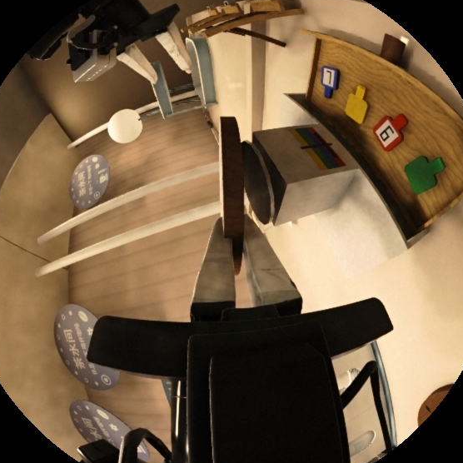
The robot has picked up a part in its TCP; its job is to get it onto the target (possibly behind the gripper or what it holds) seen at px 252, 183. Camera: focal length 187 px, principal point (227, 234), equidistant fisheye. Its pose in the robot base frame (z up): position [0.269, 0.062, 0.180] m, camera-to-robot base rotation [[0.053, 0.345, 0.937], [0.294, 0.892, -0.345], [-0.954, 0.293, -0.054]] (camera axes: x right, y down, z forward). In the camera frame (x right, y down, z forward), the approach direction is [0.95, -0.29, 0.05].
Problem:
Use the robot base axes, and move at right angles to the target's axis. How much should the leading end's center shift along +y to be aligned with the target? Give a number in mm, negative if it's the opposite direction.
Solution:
-4.8
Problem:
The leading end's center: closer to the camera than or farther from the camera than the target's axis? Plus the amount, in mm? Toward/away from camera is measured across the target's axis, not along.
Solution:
Can't tell exactly from this view: somewhere between 1.0 mm closer and 13.0 mm farther. I'd look again from closer, or from another side.
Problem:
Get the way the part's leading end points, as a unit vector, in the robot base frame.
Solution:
[0.08, 0.25, -0.97]
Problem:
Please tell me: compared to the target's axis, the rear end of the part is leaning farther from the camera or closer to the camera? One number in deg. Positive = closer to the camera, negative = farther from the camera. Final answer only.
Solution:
-3.8
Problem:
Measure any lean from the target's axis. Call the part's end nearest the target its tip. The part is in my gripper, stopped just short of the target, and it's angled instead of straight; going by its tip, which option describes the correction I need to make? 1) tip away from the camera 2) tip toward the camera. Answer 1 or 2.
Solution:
1
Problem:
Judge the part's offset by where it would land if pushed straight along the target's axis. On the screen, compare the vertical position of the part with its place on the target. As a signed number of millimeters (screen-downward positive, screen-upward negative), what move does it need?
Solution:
-6.3 mm
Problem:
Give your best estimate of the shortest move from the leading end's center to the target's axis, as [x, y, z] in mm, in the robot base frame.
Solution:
[-4.2, -4.8, 0.0]
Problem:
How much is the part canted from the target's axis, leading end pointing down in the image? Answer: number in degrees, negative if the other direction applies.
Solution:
14.6
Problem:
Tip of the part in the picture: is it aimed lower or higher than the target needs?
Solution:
lower
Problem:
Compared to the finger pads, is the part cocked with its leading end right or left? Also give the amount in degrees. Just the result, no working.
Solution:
Right, 89.9°
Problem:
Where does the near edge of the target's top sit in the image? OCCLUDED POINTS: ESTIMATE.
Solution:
(266, 178)
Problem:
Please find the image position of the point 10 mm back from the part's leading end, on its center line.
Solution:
(222, 196)
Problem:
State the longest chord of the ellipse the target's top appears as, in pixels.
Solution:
87 px
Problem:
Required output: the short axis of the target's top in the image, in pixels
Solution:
23 px
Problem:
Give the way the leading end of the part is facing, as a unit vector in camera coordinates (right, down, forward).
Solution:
[1.00, -0.03, 0.04]
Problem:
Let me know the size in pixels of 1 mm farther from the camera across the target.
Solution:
0.3
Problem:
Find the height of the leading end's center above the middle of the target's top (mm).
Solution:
19.2 mm
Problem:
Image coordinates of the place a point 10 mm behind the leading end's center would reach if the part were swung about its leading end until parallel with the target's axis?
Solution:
(222, 199)
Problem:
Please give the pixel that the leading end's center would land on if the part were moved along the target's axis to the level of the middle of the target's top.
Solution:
(254, 190)
